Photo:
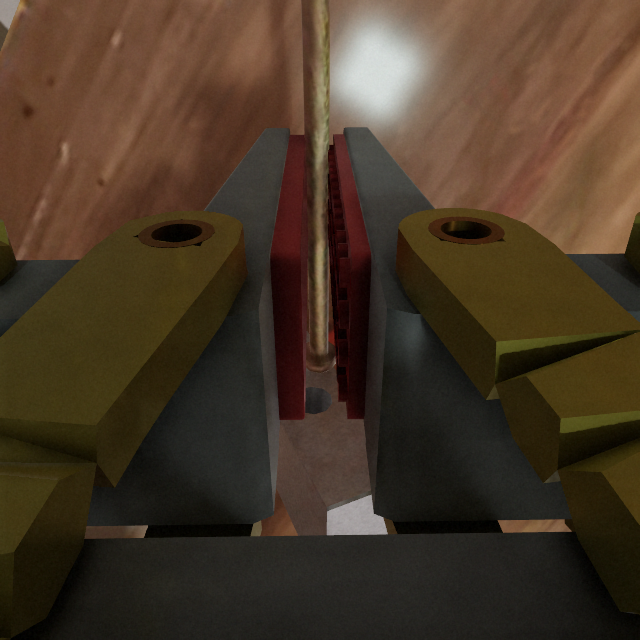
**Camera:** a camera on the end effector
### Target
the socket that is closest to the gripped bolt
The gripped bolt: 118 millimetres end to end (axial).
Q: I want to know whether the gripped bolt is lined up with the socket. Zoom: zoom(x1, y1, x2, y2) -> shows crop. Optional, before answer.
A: zoom(200, 240, 430, 470)
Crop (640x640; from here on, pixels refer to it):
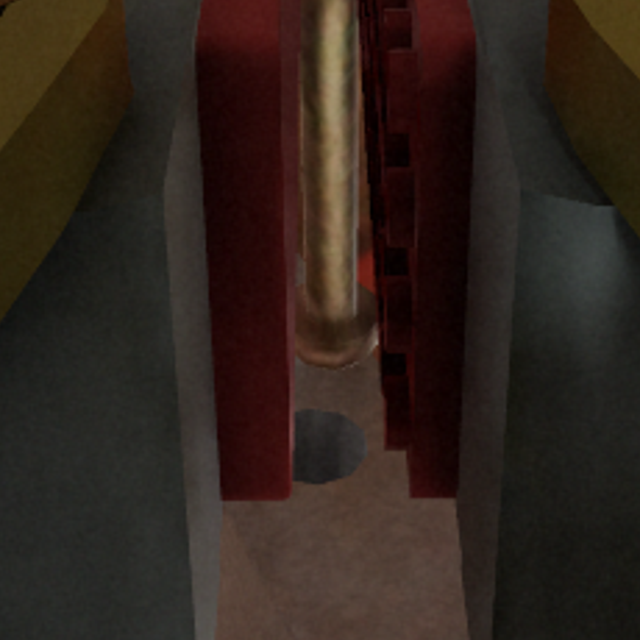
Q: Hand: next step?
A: Swing the gripped bolt's tail end 7 degrees further from the camera, pivoting on its leading end. Move the gripped bolt 2 mm to the left and 1 mm nearer to the camera. Then slide it straight in.
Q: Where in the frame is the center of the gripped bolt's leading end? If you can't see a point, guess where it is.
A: (331, 341)
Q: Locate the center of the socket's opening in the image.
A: (313, 445)
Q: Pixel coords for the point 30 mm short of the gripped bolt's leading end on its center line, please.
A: (328, 68)
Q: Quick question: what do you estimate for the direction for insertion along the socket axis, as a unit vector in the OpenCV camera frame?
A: [0.00, 0.83, 0.56]
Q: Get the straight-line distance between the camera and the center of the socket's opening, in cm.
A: 14.4 cm
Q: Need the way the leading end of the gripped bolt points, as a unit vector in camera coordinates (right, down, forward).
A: [0.01, 0.75, 0.66]
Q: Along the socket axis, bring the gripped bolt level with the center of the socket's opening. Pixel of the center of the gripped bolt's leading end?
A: (331, 440)
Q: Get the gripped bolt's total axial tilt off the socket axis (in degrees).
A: 7 degrees
